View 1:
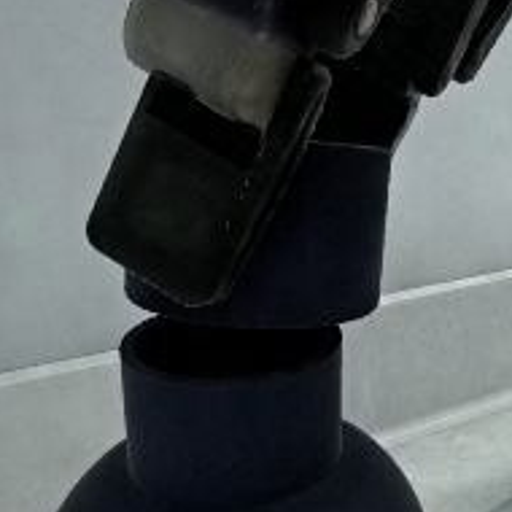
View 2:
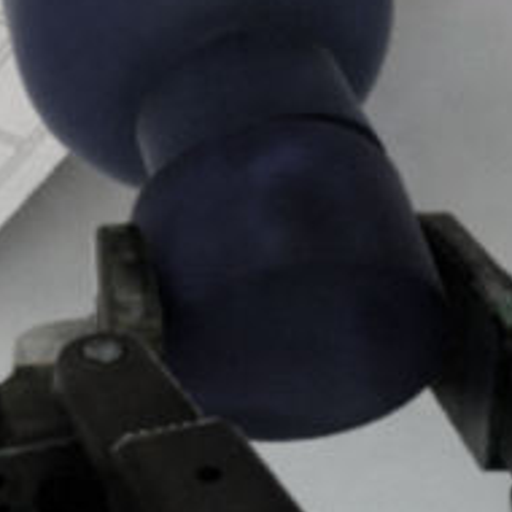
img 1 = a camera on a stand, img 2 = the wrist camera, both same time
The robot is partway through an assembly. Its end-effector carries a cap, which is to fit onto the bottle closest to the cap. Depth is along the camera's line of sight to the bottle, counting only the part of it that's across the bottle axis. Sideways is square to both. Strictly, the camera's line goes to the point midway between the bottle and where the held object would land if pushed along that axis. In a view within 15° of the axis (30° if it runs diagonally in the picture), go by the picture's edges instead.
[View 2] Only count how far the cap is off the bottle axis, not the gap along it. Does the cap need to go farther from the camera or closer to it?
Farther from the camera, by 3.5 mm.
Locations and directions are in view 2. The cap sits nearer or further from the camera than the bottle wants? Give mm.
Nearer, 3.5 mm.
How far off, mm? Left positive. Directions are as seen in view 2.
3.1 mm
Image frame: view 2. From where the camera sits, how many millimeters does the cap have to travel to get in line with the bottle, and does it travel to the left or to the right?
3.1 mm, to the right
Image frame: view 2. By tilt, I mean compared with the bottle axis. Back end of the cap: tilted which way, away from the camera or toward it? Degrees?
Toward the camera, 4°
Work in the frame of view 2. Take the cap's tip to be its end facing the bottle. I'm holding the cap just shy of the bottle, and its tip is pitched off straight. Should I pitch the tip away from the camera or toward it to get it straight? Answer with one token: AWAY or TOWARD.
TOWARD
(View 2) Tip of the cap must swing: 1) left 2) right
1
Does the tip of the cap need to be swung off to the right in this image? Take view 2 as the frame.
No.
